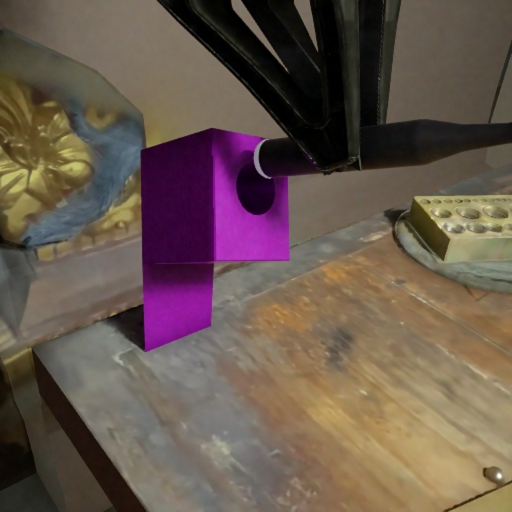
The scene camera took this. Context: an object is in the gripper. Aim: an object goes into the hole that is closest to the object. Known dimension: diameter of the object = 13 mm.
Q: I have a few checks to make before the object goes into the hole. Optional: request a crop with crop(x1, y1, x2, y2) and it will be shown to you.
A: crop(160, 100, 340, 280)
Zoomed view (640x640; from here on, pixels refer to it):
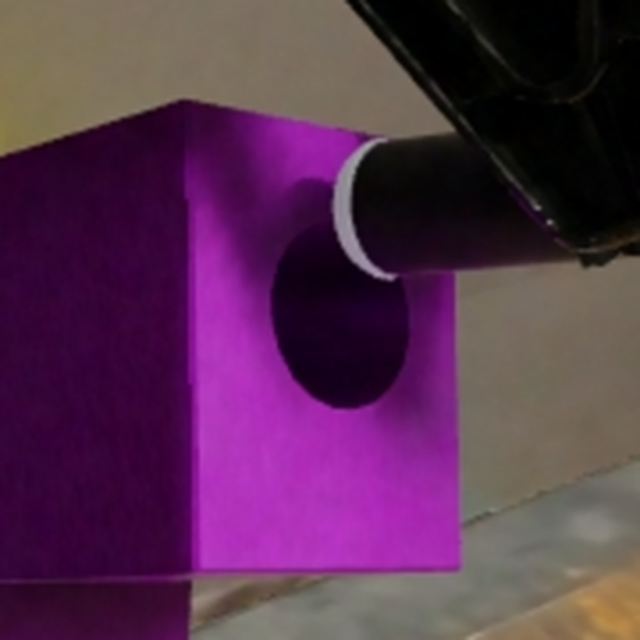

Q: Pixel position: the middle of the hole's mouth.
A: (342, 315)

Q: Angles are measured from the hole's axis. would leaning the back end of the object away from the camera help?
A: no

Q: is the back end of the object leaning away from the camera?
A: yes

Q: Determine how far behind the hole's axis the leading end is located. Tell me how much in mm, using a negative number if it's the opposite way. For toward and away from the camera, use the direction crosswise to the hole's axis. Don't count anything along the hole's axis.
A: -1.9

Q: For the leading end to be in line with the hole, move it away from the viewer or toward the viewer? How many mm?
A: away, 1.9 mm

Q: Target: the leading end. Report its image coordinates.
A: (364, 211)

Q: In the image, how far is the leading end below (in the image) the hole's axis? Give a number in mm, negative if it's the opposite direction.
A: -9.5

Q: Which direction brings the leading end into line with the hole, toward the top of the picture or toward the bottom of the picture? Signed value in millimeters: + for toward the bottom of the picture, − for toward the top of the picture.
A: +9.5

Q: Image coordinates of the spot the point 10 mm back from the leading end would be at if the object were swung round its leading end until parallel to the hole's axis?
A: (438, 195)

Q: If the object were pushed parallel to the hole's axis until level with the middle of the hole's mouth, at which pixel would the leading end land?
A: (310, 223)

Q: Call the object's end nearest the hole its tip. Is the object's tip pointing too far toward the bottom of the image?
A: No

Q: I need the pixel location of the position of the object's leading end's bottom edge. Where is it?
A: (372, 274)

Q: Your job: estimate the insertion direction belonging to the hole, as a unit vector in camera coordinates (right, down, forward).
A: [-0.68, 0.03, 0.73]

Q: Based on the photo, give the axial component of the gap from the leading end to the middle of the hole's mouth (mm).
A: 7.7 mm

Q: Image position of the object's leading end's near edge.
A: (324, 219)

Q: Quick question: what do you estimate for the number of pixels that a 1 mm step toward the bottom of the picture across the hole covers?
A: 10.1

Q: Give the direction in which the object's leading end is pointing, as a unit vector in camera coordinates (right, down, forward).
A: [-0.76, -0.03, 0.65]
